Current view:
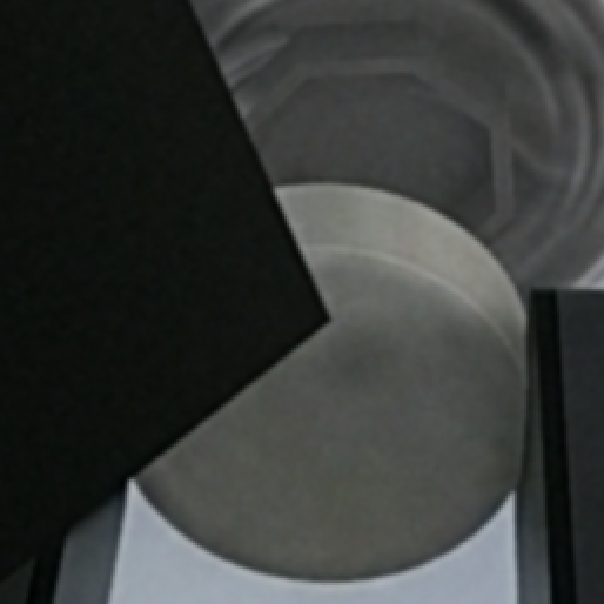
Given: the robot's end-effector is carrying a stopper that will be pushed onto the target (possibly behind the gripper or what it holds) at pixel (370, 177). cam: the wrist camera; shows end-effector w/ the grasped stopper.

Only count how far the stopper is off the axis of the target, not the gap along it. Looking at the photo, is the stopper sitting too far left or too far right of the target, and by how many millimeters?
Too far left, 2.5 mm

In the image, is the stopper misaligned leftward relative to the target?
Yes

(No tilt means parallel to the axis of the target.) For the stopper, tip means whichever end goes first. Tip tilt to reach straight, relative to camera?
3° toward the camera.

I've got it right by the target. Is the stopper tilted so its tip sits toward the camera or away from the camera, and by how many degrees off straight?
Tip away from the camera, 3°
